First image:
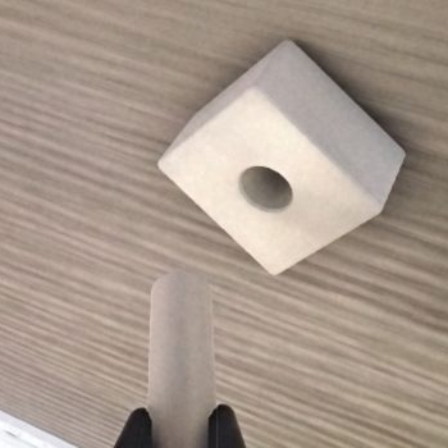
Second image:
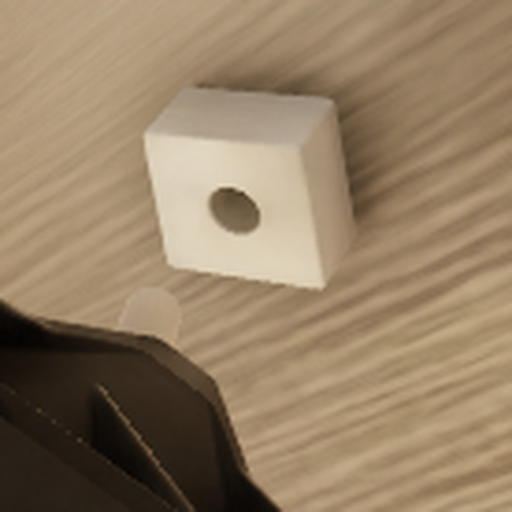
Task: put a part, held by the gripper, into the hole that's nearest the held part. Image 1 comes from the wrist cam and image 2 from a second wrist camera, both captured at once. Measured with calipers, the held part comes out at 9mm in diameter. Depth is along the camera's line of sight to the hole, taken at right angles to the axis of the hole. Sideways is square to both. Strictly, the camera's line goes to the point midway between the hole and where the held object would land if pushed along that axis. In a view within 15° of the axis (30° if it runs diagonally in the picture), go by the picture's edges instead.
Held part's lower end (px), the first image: [181, 290]
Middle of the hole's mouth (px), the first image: [264, 190]
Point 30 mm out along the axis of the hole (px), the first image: [189, 314]
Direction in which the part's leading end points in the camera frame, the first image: [0.03, -0.63, 0.78]
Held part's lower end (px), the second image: [153, 312]
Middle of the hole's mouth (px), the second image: [233, 212]
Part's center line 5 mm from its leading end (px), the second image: [148, 325]
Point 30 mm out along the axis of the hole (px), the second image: [154, 319]
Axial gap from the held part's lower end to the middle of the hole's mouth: 26.3 mm
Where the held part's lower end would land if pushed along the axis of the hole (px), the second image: [221, 219]
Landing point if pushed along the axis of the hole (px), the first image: [247, 185]
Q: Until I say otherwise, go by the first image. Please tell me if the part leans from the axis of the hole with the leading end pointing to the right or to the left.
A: Left
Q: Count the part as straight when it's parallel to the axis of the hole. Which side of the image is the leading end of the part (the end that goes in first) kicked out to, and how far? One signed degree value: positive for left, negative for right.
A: 24°
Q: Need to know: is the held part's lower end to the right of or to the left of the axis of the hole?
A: Left
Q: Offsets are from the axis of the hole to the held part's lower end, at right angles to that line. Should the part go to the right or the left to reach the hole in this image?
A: The right
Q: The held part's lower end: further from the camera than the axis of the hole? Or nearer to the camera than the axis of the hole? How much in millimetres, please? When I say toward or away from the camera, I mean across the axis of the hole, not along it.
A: Further, 1.1 mm
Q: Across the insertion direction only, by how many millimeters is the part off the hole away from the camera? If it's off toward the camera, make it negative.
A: +1.1 mm
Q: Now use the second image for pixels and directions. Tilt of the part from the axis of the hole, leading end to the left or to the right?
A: Left
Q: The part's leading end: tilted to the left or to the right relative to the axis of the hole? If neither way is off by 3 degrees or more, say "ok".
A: Left
